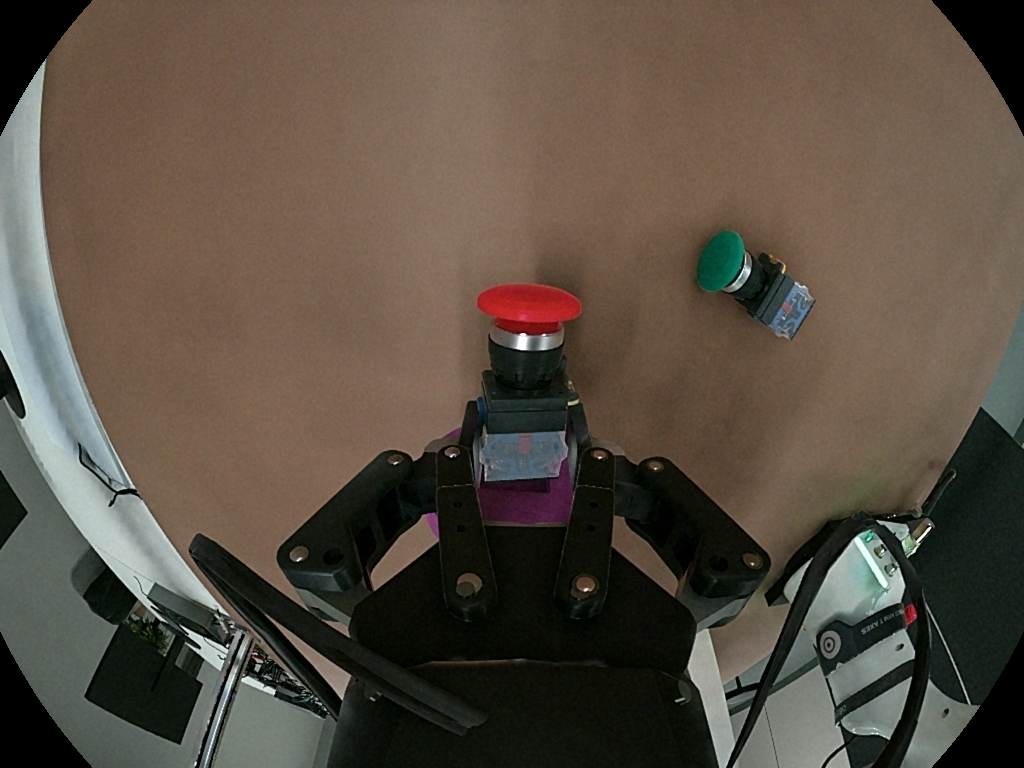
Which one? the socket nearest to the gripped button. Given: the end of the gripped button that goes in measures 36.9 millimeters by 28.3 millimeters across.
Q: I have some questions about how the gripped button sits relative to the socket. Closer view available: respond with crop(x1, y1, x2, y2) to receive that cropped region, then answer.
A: crop(210, 180, 680, 650)
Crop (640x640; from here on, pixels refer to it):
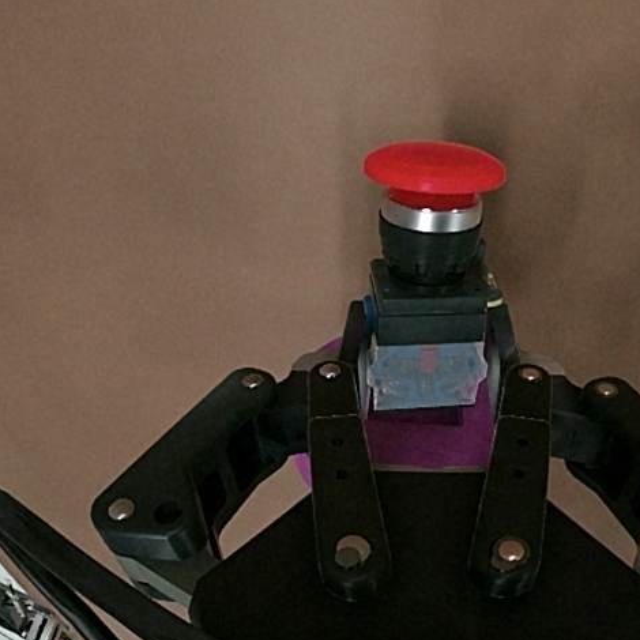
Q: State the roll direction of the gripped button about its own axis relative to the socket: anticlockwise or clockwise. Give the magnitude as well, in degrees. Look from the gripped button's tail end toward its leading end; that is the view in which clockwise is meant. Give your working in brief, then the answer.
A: Across its leading end, its midline runs from (369, 388) to (463, 383)
Matched to the socket, that would run from (369, 383) to (464, 389)
So it's rolled about 11° anticlockwise
Answer: Anticlockwise, 11°
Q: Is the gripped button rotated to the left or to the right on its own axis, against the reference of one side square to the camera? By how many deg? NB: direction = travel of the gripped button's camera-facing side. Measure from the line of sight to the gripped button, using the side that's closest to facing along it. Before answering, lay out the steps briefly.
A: Across its leading end, its midline runs from (369, 388) to (463, 383)
Square to the camera, that would run from (369, 382) to (464, 389)
So it's rolled about 13° to the right
Answer: Right, 13°
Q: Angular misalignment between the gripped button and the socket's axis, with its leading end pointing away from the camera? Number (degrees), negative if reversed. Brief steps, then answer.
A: If it were straight, the gripped button would be seen about 48° from end-on
It's seen about 52° from end-on
Its tail end leans 52 - 48 = 4° further from the camera, so its leading end points nearer to the camera
Answer: -4
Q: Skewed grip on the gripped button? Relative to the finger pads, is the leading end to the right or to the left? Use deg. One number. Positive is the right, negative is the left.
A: -3
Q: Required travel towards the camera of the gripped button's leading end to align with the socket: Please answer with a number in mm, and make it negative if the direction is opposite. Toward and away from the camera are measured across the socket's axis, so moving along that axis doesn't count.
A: -26.5
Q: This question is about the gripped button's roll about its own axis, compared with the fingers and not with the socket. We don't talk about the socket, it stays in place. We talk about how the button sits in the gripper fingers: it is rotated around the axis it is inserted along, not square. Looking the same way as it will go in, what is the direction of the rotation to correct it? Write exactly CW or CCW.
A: CW
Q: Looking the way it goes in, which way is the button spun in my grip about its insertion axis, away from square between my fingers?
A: Counterclockwise
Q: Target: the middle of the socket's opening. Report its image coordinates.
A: (415, 397)
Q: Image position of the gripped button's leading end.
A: (417, 386)
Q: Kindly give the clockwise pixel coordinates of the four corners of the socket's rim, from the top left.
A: (371, 369), (461, 375), (463, 426), (363, 419)
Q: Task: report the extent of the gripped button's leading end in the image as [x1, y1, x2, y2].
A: [365, 360, 473, 416]
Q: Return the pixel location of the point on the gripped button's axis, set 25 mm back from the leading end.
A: (422, 323)
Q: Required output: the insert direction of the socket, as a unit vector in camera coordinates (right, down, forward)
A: [-0.06, 0.86, 0.51]
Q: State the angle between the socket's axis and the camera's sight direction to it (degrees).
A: 47°
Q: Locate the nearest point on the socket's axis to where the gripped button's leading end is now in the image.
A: (420, 339)
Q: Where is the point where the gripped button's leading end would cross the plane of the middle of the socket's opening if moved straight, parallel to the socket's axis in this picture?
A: (411, 444)
